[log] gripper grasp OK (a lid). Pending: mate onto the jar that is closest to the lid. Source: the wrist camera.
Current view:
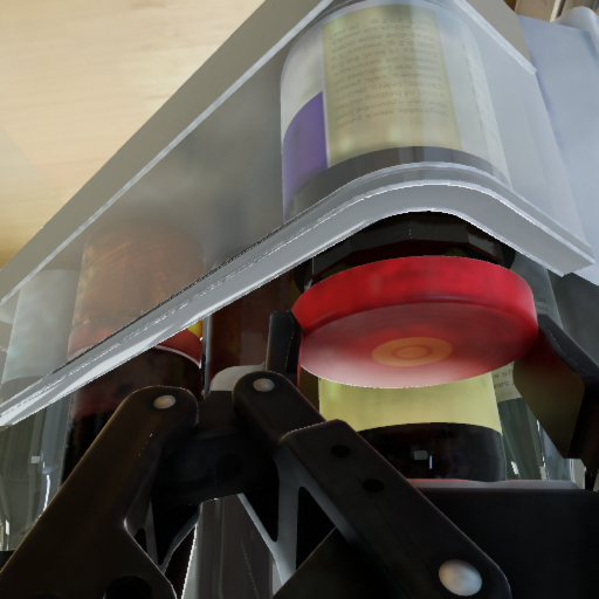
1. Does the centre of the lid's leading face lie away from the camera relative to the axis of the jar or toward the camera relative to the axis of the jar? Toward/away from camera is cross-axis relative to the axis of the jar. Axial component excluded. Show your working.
Leading end at [407, 314], jar at [405, 294]
Gap along the axis ≈ 9.3 mm
Pushed straight on, it lands at [404, 284]
Its miss has a component of 9.8 px toward the camera
Scale that way ≈ 1.6 px/mm
Offset = 9.8 / 1.6 = 6.1 mm
=> Toward
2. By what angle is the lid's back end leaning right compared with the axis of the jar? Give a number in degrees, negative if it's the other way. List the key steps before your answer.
Leading end at [407, 314]
10 mm back along its center line: [411, 348]
If it were straight, that would be at [411, 348]
The difference has a component of 0.4 px left
At about 3.85 px/mm, that's 0.4 / 3.85 = 0.1 mm
Its back end leans asin(0.1 / 10) = 1° that way, so its leading end points right
=> -1
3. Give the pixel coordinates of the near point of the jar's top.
[399, 241]
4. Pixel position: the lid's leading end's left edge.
[292, 325]
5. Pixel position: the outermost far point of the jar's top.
[409, 332]
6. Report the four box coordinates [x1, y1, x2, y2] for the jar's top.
[305, 241, 508, 333]
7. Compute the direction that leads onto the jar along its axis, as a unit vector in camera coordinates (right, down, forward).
[-0.02, -0.89, 0.45]
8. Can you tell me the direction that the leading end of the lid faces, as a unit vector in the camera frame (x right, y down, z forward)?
[-0.01, -0.90, 0.44]
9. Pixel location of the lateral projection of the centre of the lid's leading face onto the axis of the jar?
[408, 323]
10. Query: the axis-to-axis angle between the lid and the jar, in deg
1°
